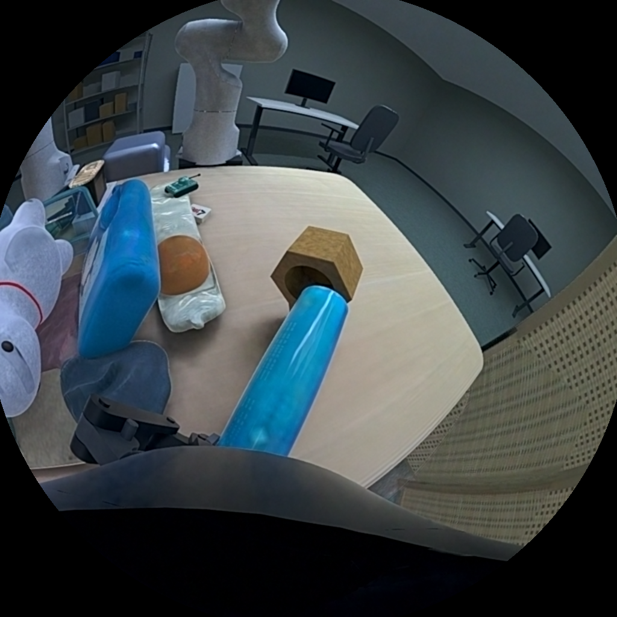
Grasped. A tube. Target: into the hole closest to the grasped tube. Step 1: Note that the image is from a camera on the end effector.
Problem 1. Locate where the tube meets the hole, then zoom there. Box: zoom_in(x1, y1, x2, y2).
zoom_in(190, 230, 430, 470)
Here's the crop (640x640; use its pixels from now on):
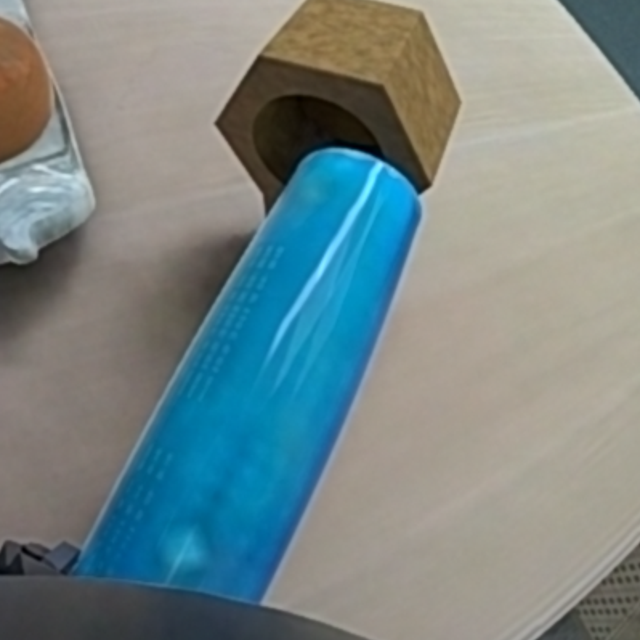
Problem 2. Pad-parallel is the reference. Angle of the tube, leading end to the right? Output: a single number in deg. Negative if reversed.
0
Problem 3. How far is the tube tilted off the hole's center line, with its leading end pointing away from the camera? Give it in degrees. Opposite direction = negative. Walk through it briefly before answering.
Leading end at [359, 194]
50 mm back along its center line: [296, 326]
If it were straight, that would be at [299, 318]
The difference has a component of 9.2 px further from the camera
At about 1.63 px/mm, that's 9.2 / 1.63 = 5.6 mm
Its rear end leans asin(5.6 / 50) = 6° that way, so its leading end points nearer to the camera
So: -6
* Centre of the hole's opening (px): [316, 153]
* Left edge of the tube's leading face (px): [300, 163]
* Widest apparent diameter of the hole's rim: 144 px
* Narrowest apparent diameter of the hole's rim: 97 px
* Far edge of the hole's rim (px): [297, 194]
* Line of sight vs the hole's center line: 48 degrees
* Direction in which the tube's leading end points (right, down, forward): [0.40, -0.76, 0.52]
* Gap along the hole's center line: 9.4 mm
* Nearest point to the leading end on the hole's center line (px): [306, 171]
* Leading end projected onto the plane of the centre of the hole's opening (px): [369, 174]
